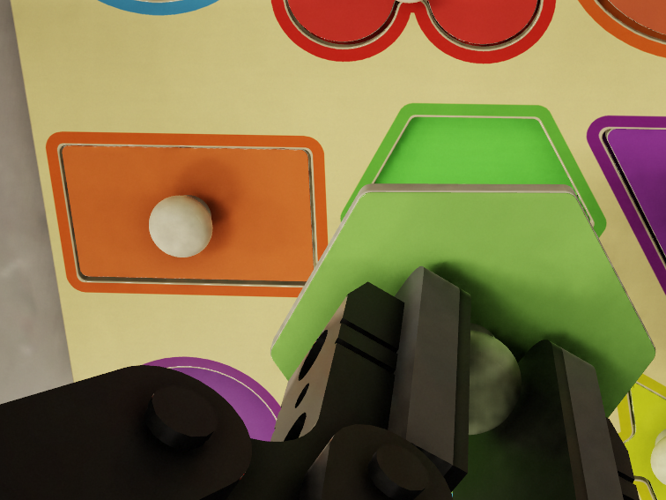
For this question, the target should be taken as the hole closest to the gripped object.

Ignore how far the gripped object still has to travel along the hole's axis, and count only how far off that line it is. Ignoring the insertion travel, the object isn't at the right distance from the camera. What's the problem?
It's too close to the camera.
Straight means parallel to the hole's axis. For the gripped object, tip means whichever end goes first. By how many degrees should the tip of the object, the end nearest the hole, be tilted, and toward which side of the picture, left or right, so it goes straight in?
4.4° to the right
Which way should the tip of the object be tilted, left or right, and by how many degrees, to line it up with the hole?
Right, 4.4 degrees
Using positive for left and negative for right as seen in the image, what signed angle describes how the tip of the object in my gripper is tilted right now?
4.4°
